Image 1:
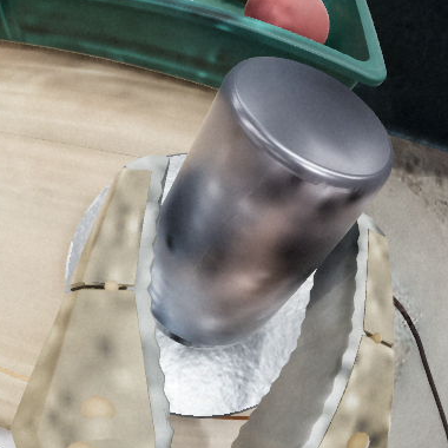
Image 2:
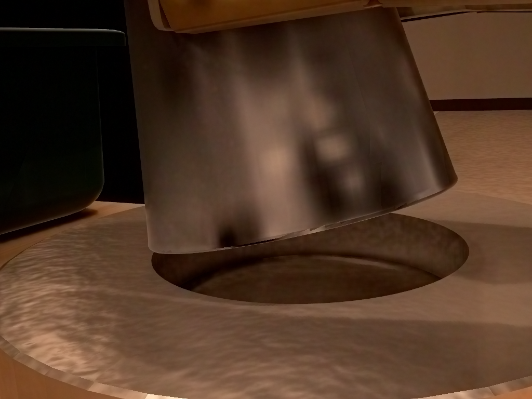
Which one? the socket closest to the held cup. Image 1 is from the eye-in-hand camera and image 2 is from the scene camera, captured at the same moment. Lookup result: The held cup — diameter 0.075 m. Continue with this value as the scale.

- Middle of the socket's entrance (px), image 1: (210, 276)
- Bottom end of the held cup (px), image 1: (212, 271)
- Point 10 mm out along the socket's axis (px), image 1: (214, 273)
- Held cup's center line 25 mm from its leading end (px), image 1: (227, 249)
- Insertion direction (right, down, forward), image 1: [-0.15, 0.43, 0.89]
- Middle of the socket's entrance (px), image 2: (307, 244)
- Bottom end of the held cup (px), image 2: (301, 212)
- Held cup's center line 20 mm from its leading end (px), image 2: (283, 132)
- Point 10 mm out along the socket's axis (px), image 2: (305, 205)
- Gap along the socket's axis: 8 mm
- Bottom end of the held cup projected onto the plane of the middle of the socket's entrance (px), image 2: (302, 245)
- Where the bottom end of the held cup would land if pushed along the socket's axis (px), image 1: (208, 274)
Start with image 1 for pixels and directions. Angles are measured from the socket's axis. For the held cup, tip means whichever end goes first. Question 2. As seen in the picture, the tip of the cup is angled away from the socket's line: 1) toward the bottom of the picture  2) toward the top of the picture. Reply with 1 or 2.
1
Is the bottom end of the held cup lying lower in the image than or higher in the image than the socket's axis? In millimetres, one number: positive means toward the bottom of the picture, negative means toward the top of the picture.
-1
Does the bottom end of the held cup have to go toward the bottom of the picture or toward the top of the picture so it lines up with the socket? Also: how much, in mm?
1 mm down
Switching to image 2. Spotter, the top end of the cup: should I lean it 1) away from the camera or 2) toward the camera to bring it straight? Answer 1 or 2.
2
